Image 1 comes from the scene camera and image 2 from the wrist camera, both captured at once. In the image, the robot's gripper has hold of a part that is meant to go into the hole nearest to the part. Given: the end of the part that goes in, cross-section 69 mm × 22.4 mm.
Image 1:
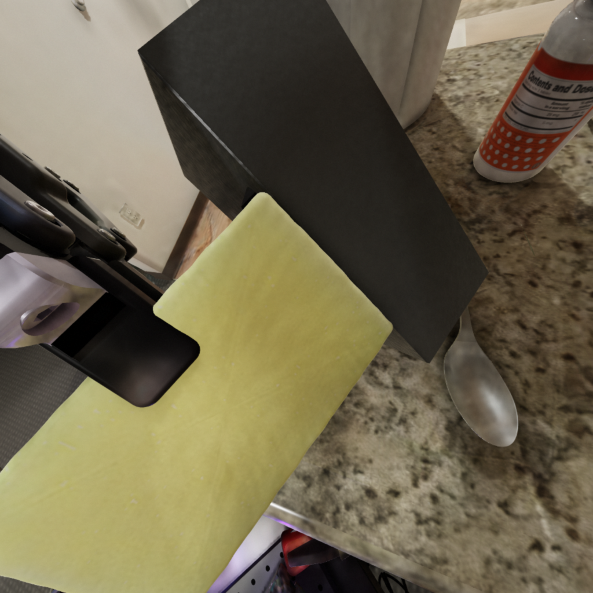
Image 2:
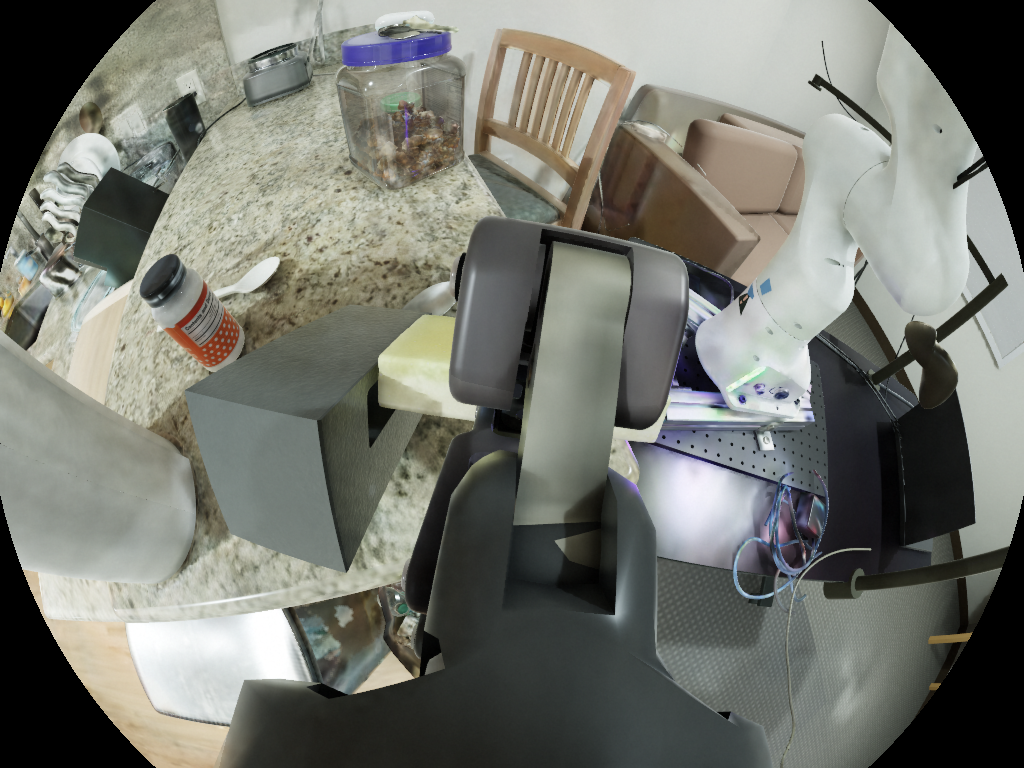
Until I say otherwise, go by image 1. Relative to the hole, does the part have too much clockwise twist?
No.
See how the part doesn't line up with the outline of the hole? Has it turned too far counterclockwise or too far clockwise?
counterclockwise
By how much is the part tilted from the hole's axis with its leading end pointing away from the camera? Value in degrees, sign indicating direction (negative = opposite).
0
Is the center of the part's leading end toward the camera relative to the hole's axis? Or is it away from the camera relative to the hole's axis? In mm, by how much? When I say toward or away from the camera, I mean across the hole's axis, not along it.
Toward, 13.4 mm
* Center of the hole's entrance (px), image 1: (306, 260)
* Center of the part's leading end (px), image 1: (326, 267)
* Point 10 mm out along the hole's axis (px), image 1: (292, 277)
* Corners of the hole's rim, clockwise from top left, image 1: (247, 184), (372, 314), (341, 306), (240, 207)
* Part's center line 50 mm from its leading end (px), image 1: (240, 372)
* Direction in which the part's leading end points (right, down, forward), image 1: [0.63, -0.77, 0.15]
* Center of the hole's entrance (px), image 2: (395, 385)
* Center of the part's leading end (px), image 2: (401, 352)
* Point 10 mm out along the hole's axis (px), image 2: (415, 388)
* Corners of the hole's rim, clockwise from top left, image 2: (416, 338), (414, 381), (369, 449), (366, 391)
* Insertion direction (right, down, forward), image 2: [-0.99, -0.14, -0.04]
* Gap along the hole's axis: 1.1 mm
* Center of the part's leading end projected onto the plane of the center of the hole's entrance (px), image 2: (398, 352)
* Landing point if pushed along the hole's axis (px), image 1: (328, 264)
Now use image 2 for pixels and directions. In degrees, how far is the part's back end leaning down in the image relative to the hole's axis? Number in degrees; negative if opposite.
0
